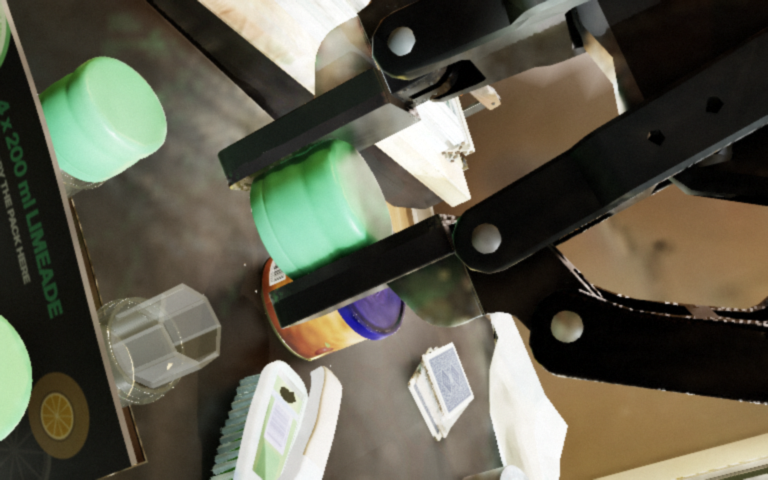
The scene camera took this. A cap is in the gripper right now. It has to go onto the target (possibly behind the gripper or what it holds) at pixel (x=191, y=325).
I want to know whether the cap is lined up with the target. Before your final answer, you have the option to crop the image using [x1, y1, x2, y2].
[0, 80, 400, 480]
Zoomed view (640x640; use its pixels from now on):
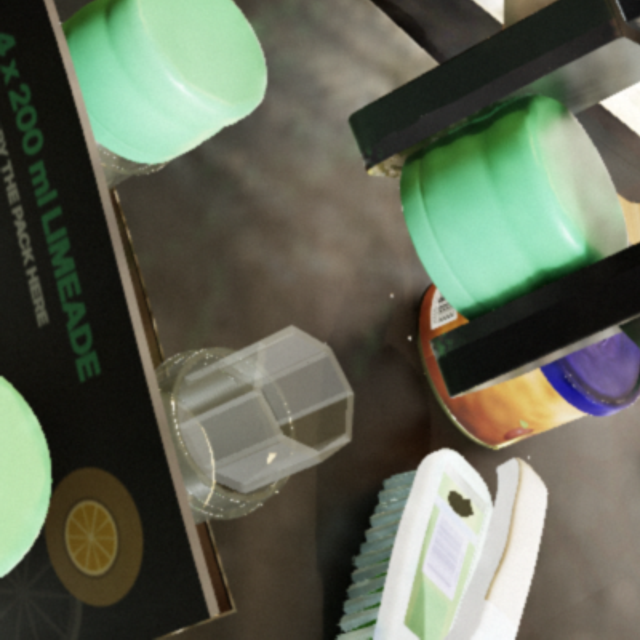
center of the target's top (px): (306,392)
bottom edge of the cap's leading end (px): (500,328)
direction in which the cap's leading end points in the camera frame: [-0.87, 0.38, 0.30]
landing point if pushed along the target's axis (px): (264,332)
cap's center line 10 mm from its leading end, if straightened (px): (522,208)

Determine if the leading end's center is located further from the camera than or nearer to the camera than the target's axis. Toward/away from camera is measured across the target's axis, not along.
nearer

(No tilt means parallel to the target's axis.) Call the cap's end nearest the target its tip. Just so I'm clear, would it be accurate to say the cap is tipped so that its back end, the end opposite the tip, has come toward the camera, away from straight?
No

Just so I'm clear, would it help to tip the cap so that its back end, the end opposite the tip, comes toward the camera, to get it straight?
Yes
